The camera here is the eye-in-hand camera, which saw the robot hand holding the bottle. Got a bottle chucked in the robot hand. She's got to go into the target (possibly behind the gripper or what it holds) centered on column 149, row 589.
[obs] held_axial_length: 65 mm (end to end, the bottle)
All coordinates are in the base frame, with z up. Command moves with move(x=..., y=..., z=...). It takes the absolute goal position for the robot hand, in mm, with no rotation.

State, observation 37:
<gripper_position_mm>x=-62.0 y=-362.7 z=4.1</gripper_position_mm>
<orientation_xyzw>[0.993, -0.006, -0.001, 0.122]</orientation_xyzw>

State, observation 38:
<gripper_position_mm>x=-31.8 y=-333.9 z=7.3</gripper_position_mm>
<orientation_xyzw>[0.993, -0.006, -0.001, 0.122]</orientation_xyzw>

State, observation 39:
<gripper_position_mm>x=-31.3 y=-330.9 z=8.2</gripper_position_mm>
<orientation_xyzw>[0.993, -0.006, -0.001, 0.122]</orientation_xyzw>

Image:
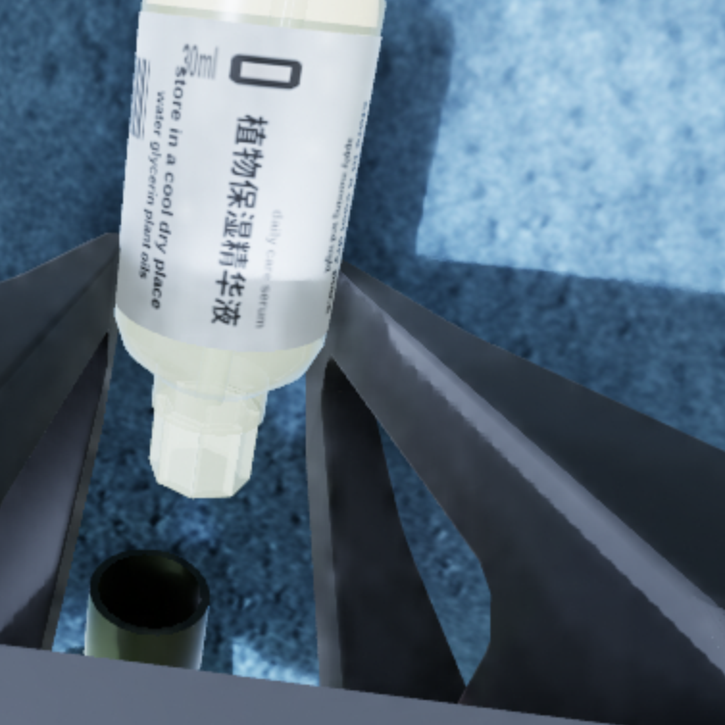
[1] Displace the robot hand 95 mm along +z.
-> move(x=-31.3, y=-330.9, z=103.2)

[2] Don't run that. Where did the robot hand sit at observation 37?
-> x=-62.0 y=-362.7 z=4.1
